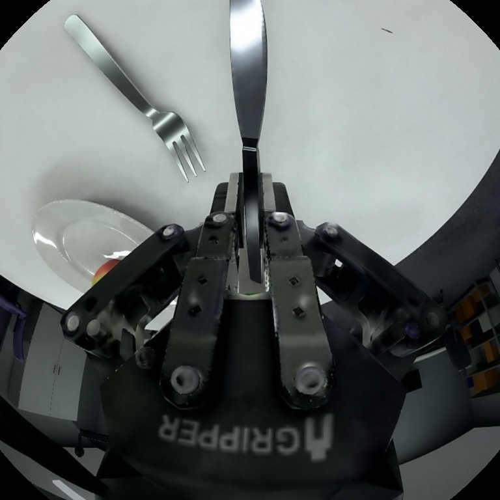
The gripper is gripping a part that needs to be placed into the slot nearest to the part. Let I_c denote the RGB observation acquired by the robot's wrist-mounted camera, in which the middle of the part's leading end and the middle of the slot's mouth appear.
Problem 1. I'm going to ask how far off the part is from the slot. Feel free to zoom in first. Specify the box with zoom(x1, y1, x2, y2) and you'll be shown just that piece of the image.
zoom(220, 240, 320, 340)
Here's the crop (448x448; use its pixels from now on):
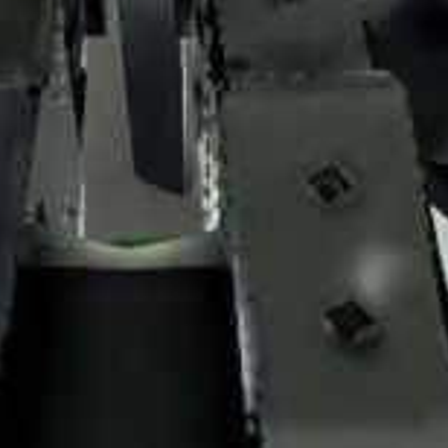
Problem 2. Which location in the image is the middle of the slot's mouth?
(145, 251)
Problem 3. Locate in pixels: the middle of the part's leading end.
(163, 182)
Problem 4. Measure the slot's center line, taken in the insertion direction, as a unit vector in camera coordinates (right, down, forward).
[0.02, 0.63, 0.77]
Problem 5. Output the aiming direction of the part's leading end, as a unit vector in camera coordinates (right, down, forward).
[0.04, 0.69, 0.72]
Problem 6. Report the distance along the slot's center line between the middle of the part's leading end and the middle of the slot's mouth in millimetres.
28 mm
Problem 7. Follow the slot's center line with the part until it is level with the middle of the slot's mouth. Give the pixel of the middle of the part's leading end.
(163, 251)
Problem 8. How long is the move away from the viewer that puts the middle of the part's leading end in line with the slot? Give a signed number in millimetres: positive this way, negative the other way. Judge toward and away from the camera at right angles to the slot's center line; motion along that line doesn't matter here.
0
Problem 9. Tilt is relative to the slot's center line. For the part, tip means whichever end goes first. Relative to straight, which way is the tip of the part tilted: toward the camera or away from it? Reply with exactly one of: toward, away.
toward
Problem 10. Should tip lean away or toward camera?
away
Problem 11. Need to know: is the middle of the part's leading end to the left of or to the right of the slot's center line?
Right
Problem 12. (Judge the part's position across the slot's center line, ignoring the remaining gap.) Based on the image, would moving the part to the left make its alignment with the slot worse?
No
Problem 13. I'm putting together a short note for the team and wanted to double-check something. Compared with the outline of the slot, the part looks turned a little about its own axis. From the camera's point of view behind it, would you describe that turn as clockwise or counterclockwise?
Clockwise
